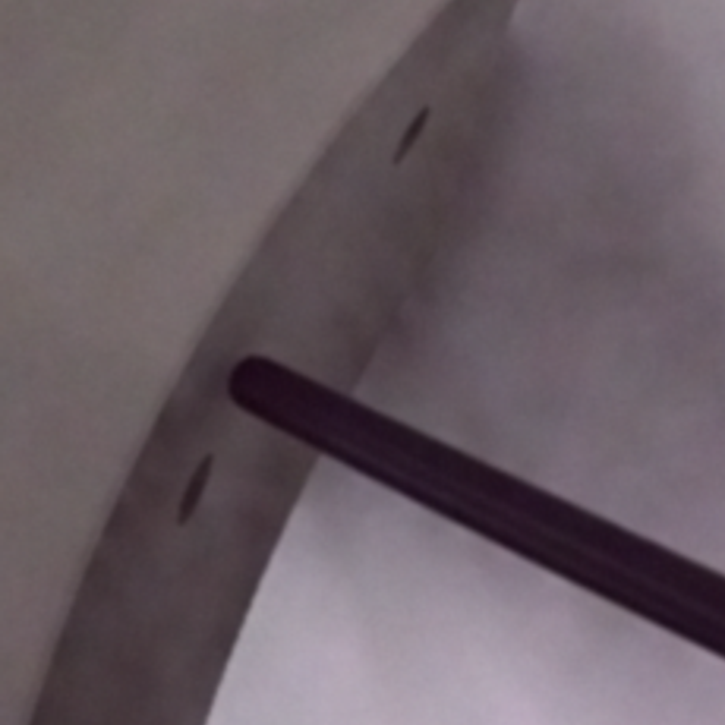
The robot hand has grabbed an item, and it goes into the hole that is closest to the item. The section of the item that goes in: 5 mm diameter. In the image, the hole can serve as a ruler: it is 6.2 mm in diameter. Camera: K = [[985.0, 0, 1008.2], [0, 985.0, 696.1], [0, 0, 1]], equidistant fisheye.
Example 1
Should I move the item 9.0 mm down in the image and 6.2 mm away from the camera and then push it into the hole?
No. Tilt the item's back end 6 degrees away from the camera, pivoting on its leading end. Then make that move, and push it straight in.
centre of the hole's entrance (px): x=195, y=489
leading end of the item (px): x=233, y=372
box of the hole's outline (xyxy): [177, 452, 213, 526]
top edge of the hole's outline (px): x=211, y=452
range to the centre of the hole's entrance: 8.5 cm
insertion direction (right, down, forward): [-0.74, -0.37, -0.56]
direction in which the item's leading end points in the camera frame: [-0.79, -0.40, -0.47]
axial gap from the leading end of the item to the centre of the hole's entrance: 0.3 mm
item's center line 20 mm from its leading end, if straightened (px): x=458, y=483
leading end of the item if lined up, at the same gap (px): x=198, y=491
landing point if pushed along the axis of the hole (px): x=229, y=370
